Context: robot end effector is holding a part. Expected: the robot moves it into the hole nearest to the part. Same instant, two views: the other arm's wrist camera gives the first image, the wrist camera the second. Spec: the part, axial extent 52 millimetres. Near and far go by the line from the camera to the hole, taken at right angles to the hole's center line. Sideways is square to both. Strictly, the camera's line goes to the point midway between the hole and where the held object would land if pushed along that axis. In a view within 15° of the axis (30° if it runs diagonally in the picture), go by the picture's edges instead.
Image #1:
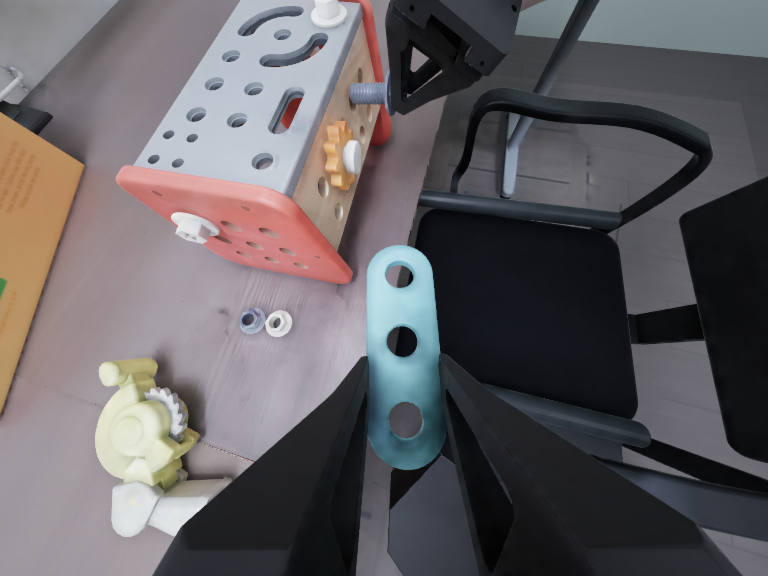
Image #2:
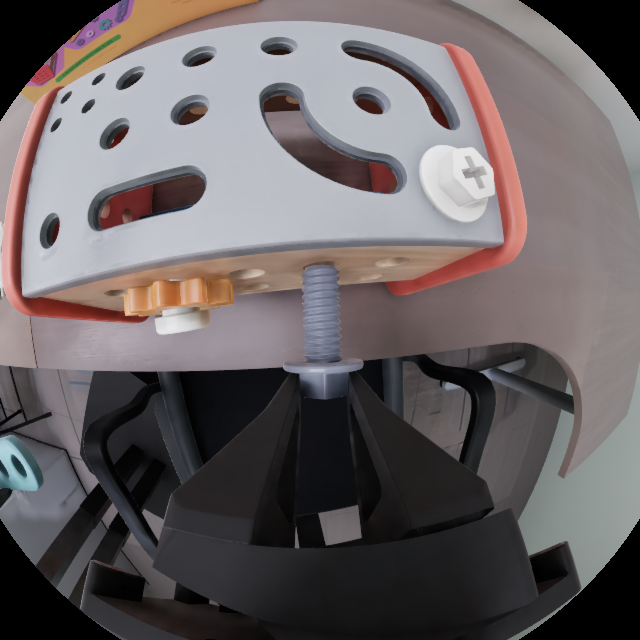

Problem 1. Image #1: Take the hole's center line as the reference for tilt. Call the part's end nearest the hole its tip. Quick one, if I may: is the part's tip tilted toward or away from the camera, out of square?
Away
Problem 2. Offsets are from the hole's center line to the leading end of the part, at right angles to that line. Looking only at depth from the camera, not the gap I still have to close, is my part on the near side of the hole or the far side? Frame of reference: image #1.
It's on the near side.
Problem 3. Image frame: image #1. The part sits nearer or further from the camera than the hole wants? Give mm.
Nearer, 6.6 mm.
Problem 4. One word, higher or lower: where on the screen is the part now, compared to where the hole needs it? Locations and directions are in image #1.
higher
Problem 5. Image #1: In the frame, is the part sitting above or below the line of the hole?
Above
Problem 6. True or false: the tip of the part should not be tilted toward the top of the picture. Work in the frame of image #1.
True
